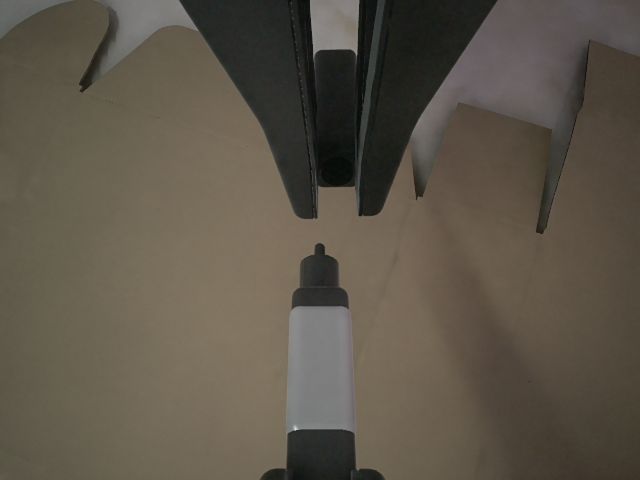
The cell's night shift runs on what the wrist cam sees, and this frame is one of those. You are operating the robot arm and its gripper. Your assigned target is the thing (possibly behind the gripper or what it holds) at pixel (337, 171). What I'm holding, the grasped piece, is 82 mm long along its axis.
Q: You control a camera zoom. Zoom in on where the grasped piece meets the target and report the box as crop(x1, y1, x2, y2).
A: crop(100, 140, 420, 460)
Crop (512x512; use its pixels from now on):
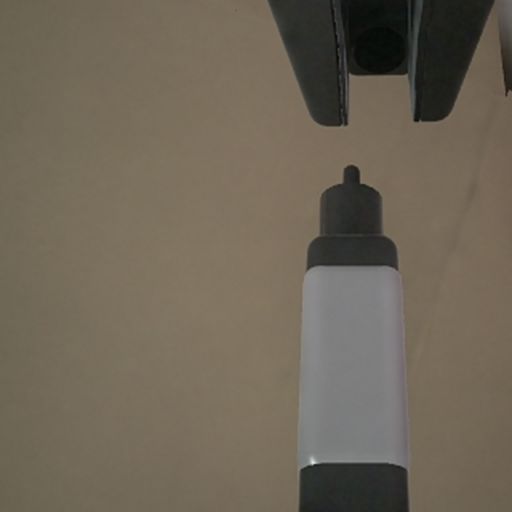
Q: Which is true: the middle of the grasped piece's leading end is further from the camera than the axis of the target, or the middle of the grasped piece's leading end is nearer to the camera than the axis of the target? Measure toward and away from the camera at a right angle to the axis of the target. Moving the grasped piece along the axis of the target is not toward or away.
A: Further
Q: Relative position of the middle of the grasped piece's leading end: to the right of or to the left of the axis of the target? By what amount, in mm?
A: 4.7 mm left
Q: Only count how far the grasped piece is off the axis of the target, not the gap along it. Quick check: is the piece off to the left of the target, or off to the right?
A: It's off to the left.
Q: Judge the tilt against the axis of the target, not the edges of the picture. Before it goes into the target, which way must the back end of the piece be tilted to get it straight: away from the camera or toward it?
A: The back end must be tilted 7° away from the camera.
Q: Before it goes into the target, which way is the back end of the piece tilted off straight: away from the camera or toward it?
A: The back end is tilted 7° toward the camera.
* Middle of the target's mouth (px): [379, 50]
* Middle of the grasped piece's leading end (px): [351, 166]
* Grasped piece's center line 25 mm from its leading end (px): [352, 308]
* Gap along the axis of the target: 20.2 mm
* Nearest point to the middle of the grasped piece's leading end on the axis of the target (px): [382, 153]
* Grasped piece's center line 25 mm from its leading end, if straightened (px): [351, 318]
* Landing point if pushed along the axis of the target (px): [351, 64]
